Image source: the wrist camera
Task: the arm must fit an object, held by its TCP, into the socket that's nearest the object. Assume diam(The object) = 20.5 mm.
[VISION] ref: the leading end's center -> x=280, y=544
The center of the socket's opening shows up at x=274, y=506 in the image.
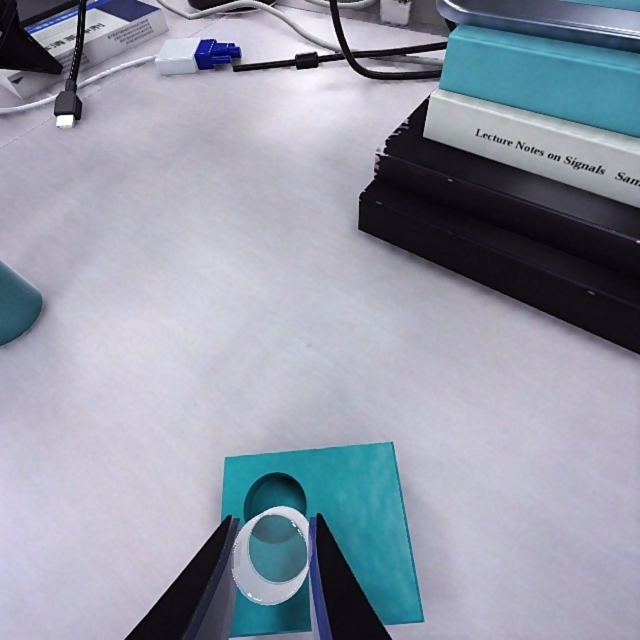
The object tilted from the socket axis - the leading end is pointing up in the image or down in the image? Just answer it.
Up
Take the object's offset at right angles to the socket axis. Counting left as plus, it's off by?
-3.9 mm
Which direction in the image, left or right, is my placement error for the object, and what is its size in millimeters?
Right, 3.9 mm
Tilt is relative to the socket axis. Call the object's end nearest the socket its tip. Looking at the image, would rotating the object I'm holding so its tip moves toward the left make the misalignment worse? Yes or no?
Yes
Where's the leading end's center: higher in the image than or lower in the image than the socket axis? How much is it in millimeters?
10.8 mm lower
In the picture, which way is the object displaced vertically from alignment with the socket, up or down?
Down
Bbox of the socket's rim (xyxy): [243, 472, 306, 544]
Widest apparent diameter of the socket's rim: 72 px
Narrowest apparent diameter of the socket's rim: 62 px
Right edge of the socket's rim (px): x=306, y=506
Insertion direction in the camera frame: [0.07, 0.52, 0.85]
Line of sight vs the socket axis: 11°
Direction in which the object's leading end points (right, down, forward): [0.00, 0.44, 0.90]
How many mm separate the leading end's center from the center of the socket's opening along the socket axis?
Can't tell exactly when looking along the axis: probably 4 to 19 mm. A look from the side would help.
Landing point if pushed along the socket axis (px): x=284, y=543
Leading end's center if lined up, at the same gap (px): x=270, y=504
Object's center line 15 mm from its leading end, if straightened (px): x=271, y=544
